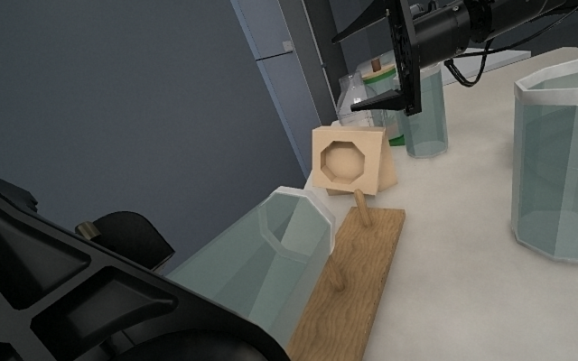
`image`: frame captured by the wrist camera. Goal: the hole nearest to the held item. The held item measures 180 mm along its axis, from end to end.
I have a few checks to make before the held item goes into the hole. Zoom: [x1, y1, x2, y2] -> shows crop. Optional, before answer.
[230, 90, 450, 310]
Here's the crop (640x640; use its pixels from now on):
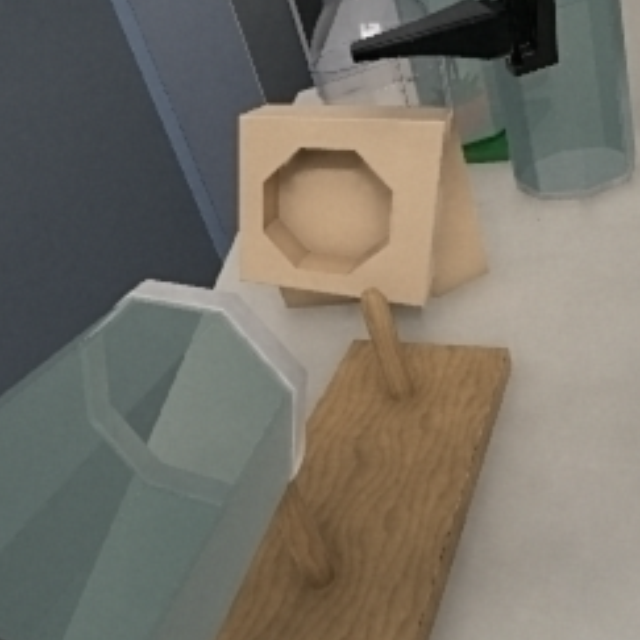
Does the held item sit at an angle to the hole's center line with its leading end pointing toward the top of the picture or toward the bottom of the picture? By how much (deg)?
Up, 0.8°
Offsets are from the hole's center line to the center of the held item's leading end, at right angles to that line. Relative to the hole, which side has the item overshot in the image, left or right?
Right
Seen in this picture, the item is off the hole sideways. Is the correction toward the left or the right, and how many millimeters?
Toward the left, 6.3 mm
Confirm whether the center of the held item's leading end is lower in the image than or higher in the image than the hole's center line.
Lower
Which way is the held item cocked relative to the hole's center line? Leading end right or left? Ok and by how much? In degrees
Right, 0.3°
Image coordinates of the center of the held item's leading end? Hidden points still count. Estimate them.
x=195, y=388
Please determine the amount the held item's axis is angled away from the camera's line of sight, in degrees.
41.2°
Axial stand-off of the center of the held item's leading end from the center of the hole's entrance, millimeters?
Hard to tell at this size: probably 202 to 244 mm. A closer look would settle it.
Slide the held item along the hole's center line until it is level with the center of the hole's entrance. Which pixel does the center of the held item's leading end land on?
x=333, y=221
